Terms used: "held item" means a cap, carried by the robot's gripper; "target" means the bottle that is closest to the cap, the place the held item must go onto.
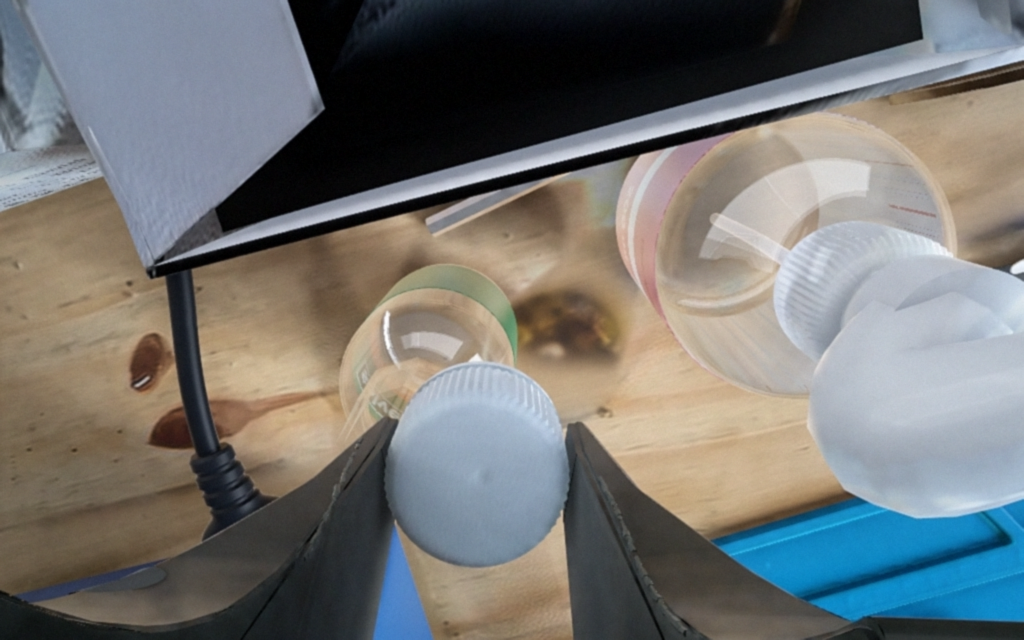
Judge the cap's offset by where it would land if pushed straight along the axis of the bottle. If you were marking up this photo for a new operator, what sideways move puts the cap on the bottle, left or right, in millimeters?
Left, 15 mm
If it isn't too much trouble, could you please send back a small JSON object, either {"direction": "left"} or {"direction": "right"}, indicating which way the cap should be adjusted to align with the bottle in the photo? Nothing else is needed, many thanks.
{"direction": "left"}
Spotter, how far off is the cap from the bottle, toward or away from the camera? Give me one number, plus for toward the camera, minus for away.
+9 mm
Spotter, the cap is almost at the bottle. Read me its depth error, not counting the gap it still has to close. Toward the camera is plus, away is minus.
+9 mm
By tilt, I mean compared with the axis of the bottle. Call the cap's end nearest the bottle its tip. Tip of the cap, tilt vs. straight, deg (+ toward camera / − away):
-5°
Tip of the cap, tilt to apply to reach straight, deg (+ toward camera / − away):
5°
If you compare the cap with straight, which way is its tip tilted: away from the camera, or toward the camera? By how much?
Away from the camera, 5 degrees
